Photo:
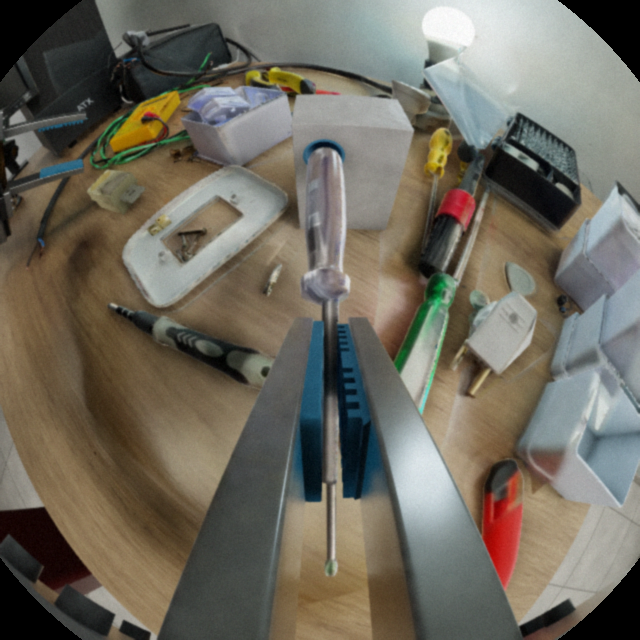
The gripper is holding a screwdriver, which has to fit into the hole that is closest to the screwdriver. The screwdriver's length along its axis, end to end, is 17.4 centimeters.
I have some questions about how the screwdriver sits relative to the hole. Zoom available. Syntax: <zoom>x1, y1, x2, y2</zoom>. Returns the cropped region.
<zoom>240, 100, 420, 280</zoom>
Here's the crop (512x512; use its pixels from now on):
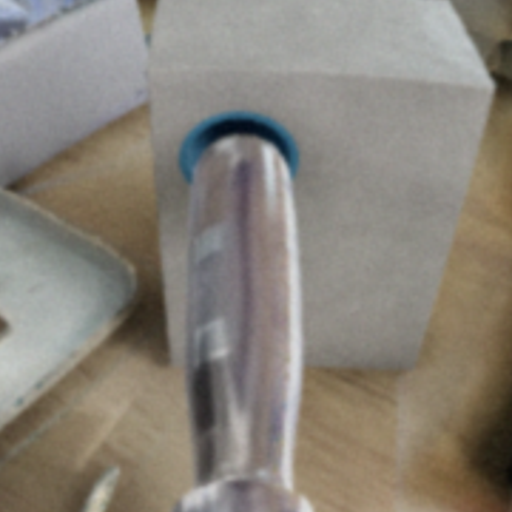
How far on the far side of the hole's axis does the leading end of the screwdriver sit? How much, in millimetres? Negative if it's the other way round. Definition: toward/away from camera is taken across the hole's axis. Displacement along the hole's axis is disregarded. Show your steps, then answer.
Leading end at (241, 163), hole at (239, 160)
Gap along the axis ≈ 7.1 mm
Pushed straight in, it lands at (240, 142)
Its miss has a component of 17.7 px toward the camera
Scale that way ≈ 4.22 px/mm
Offset = 17.7 / 4.22 = 4.2 mm
Answer: -4.2
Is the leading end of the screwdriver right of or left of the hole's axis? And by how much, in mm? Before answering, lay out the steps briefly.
Leading end at (241, 163), hole at (239, 160)
Gap along the axis ≈ 7.1 mm
Pushed straight in, it lands at (240, 142)
Its miss has a component of 1.9 px right
Scale that way ≈ 5.38 px/mm
Offset = 1.9 / 5.38 = 0.4 mm
Answer: 0.4 mm right
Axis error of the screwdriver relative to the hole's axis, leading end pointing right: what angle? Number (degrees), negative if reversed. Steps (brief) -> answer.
Leading end at (241, 163)
50 mm back along its center line: (243, 367)
If it were straight, that would be at (245, 366)
The difference has a component of 1.9 px left
At about 7.24 px/mm, that's 1.9 / 7.24 = 0.3 mm
Its back end leans asin(0.3 / 50) = 0° that way
Answer: 0
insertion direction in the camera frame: [0.00, -0.93, 0.37]
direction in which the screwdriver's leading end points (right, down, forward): [0.00, -0.93, 0.36]
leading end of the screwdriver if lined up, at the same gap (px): (239, 181)
